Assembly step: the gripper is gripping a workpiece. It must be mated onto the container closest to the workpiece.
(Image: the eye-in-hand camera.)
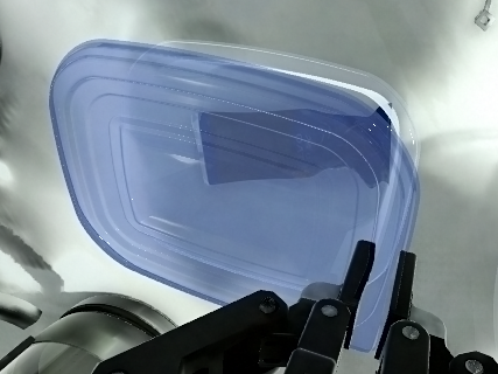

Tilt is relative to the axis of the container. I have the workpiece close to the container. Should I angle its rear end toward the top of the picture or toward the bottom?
Top
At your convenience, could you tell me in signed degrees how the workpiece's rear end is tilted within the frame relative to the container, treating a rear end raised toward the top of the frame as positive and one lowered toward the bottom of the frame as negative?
-13°
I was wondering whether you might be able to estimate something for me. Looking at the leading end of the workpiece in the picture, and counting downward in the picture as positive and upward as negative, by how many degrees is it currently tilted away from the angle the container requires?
-13°
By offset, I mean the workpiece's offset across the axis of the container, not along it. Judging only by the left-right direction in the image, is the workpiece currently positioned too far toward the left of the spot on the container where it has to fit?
No
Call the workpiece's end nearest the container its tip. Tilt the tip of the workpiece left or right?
Left
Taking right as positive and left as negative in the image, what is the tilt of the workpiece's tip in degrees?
3°
